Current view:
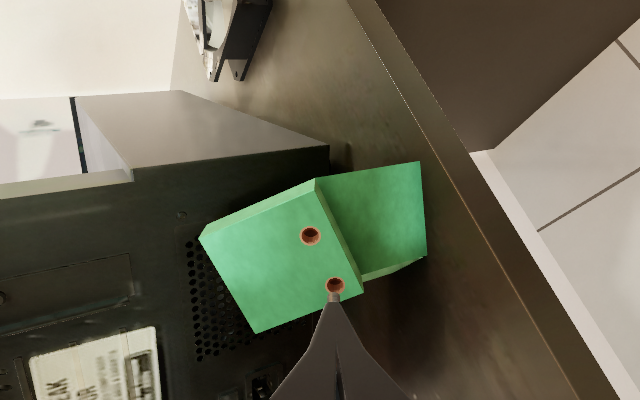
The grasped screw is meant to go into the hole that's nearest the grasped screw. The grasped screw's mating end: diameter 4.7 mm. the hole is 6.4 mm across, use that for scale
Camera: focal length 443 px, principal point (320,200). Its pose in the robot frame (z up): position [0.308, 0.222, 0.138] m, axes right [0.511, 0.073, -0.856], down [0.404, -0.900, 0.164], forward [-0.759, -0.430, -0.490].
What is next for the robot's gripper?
Swing the grasped screw's back end 9° toward the camera, pivoting on its leading end. Shift the grasped screw 1 mm right and 2 mm away from the camera. Then guide it straight in.
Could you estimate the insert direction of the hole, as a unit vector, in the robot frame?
[-0.85, -0.10, -0.52]
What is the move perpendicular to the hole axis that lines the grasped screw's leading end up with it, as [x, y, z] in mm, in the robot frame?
[0.7, -2.0, -0.8]
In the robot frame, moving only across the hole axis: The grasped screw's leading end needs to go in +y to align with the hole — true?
No
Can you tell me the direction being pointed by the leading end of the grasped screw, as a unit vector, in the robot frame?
[-0.86, 0.06, -0.51]
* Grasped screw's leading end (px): (333,295)
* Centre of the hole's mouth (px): (335,285)
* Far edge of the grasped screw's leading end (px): (333,300)
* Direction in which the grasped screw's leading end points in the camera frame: [0.00, -0.48, 0.87]
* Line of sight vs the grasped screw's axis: 41°
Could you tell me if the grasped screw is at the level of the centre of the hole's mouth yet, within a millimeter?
No
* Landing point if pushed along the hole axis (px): (333,280)
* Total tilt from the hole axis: 9°
